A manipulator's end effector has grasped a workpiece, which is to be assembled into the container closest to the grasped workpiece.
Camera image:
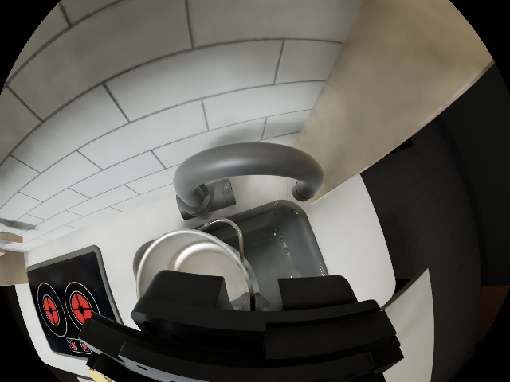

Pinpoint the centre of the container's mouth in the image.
[232, 293]
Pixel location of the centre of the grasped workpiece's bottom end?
[209, 289]
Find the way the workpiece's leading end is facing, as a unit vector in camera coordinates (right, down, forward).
[0.20, 0.33, 0.92]
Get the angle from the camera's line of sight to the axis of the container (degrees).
15
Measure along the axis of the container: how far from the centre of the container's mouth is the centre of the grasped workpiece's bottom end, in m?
Can't tell exactly when looking along the axis: probably 0.0130 to 0.0370 m. A side view would help.
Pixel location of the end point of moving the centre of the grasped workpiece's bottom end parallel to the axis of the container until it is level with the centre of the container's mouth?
[212, 285]
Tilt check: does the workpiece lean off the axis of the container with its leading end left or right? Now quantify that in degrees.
16° right
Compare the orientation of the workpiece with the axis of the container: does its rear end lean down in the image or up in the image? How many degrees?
3° up
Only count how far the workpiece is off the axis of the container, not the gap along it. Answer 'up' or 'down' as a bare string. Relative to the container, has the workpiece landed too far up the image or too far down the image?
up
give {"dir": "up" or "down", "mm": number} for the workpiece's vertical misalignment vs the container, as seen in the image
{"dir": "up", "mm": 8.8}
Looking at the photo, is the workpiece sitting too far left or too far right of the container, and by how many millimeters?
Too far left, 24.1 mm
